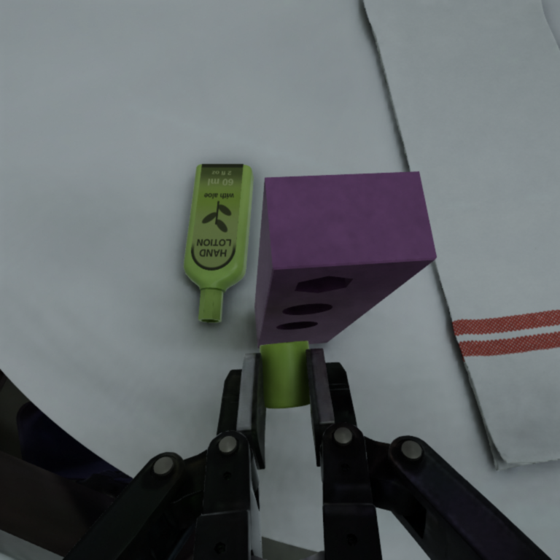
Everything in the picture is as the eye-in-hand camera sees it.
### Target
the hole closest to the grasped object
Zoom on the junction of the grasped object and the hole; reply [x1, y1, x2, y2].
[200, 280, 370, 450]
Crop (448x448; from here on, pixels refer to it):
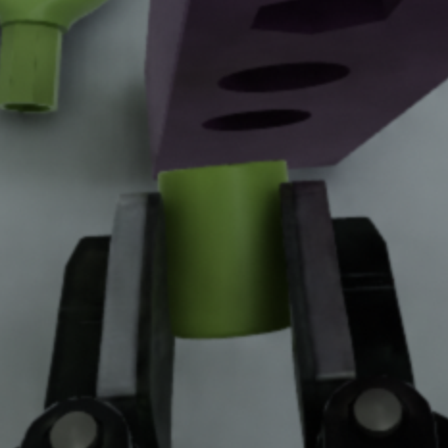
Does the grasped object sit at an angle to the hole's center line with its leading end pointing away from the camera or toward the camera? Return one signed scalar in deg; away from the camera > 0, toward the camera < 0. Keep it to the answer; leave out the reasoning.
-6
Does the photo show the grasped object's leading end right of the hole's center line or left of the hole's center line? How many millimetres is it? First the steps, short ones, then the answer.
Leading end at [221, 166], hole at [283, 78]
Gap along the axis ≈ 13.0 mm
Pushed straight in, it lands at [214, 82]
Its miss has a component of 69.8 px left
Scale that way ≈ 6.41 px/mm
Offset = 69.8 / 6.41 = 10.9 mm
So: left, 10.9 mm
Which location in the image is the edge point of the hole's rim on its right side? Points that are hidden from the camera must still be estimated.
[350, 71]
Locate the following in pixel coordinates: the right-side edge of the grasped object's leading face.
[286, 159]
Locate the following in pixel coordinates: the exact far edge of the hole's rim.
[283, 91]
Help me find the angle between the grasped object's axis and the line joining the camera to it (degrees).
88°
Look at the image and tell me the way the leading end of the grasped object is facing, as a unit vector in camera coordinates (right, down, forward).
[-0.10, -0.98, 0.18]
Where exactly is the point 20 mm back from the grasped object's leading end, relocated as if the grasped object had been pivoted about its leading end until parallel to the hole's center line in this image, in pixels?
[234, 302]
